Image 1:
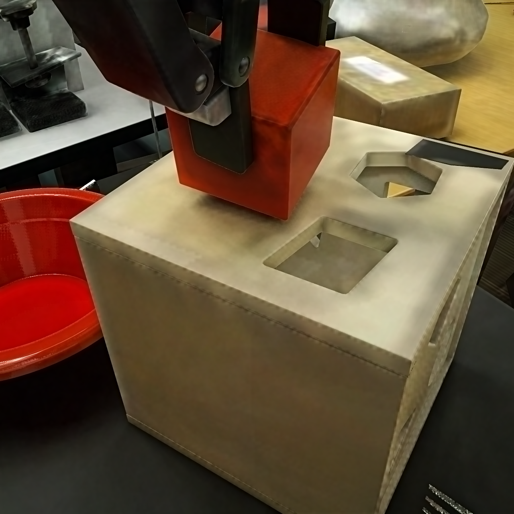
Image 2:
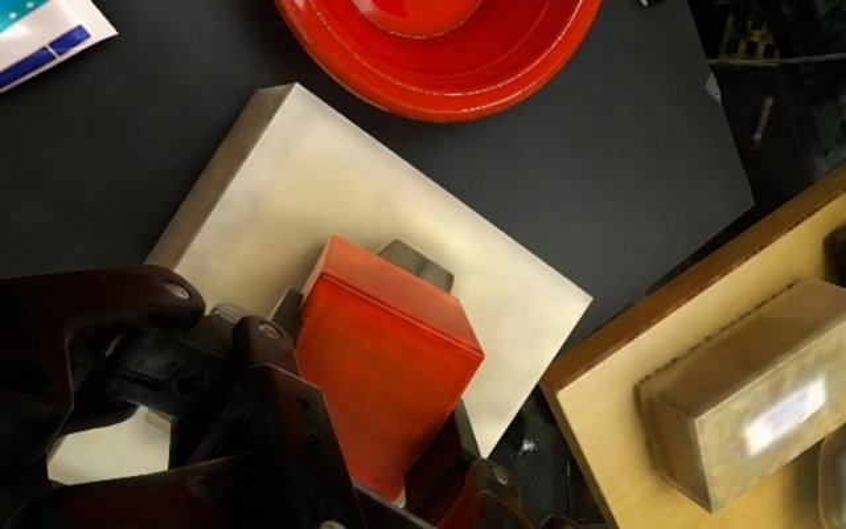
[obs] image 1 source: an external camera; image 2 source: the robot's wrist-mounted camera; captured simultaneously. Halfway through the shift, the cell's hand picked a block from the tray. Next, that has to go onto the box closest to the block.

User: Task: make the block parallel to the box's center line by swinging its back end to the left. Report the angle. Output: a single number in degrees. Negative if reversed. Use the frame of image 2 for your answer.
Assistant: -15

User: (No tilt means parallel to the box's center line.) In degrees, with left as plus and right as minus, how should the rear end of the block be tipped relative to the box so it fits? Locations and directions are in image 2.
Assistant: -15°

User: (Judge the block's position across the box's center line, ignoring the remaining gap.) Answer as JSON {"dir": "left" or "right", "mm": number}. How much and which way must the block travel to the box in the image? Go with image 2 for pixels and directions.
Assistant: {"dir": "left", "mm": 0.8}

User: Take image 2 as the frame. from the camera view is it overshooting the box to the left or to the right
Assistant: to the right

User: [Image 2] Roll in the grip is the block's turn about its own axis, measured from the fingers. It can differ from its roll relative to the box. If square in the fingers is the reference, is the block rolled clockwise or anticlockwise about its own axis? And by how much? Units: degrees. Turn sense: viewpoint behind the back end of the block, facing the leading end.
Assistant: anticlockwise, 7 deg

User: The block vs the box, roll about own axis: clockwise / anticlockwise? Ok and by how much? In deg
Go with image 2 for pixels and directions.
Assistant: anticlockwise, 6 deg

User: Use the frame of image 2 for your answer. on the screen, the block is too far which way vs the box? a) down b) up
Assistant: b

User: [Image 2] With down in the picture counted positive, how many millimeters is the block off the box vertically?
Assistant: -21.3 mm
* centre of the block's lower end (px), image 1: (256, 164)
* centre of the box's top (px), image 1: (306, 186)
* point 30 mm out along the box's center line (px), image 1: (309, 120)
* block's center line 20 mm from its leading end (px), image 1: (255, 127)
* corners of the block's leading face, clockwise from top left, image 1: (230, 115), (330, 146), (286, 222), (178, 184)
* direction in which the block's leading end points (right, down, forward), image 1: [0.02, 0.58, 0.81]
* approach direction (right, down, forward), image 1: [0.02, 0.77, 0.63]
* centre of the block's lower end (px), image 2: (362, 329)
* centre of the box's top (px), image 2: (353, 376)
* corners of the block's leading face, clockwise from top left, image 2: (333, 232), (460, 299), (389, 418), (264, 360)
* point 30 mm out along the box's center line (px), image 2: (377, 417)
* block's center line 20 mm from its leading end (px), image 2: (361, 354)
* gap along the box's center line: 11.2 mm
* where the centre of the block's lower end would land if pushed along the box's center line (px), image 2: (354, 318)
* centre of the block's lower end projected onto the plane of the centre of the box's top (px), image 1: (256, 188)

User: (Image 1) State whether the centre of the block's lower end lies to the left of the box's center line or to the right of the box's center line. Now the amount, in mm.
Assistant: left, 21.3 mm

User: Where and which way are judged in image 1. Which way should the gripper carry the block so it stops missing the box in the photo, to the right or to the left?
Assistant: It should carry it to the right.
